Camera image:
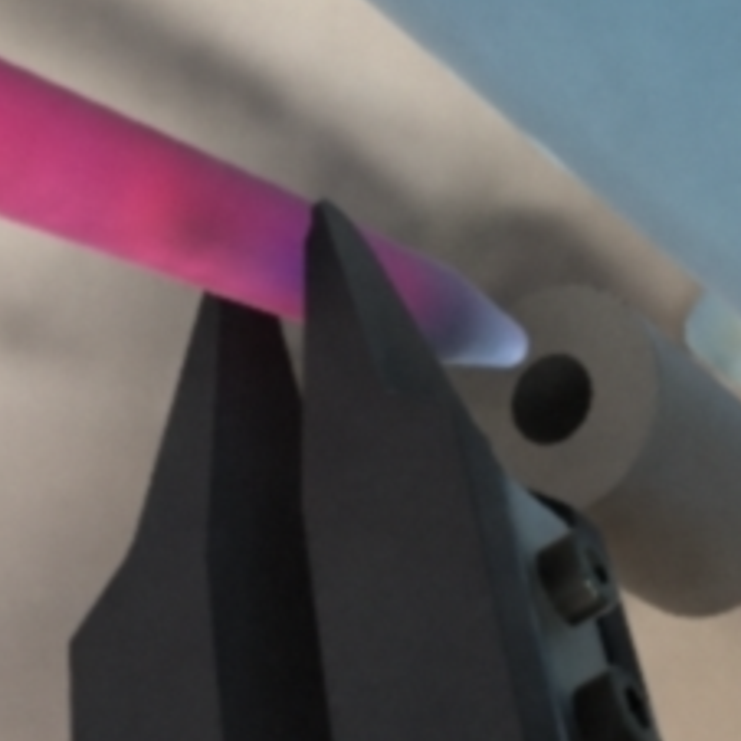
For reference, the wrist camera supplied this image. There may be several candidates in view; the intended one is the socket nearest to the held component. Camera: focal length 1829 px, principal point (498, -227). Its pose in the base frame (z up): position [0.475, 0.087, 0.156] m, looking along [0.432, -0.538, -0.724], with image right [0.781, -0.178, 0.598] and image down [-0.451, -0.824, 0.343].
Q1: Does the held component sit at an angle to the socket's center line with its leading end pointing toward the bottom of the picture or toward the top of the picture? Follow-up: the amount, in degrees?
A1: 6.2° up

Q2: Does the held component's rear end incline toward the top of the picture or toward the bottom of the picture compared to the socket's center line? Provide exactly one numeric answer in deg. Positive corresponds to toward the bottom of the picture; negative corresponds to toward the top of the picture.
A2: 6.2

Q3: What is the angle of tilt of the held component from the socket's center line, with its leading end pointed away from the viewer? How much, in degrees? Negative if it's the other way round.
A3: 10.0

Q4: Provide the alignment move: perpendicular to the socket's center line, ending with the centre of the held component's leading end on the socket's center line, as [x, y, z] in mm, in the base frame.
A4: [-1.8, -0.8, 0.4]

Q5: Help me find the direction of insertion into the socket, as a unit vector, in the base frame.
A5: [0.41, -0.91, 0.00]

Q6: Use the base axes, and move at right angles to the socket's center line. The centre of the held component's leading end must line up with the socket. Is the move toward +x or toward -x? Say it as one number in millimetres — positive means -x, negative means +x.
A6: 1.8
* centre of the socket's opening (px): (551, 398)
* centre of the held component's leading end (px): (509, 345)
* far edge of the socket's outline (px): (520, 376)
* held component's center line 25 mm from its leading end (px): (399, 300)
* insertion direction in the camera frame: [0.49, 0.56, 0.67]
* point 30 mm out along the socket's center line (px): (410, 297)
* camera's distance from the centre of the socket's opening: 21.4 cm
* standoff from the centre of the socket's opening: 11.7 mm
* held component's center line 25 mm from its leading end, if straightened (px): (385, 254)
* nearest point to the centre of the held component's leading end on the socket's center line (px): (500, 361)
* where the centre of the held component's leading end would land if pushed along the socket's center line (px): (560, 382)
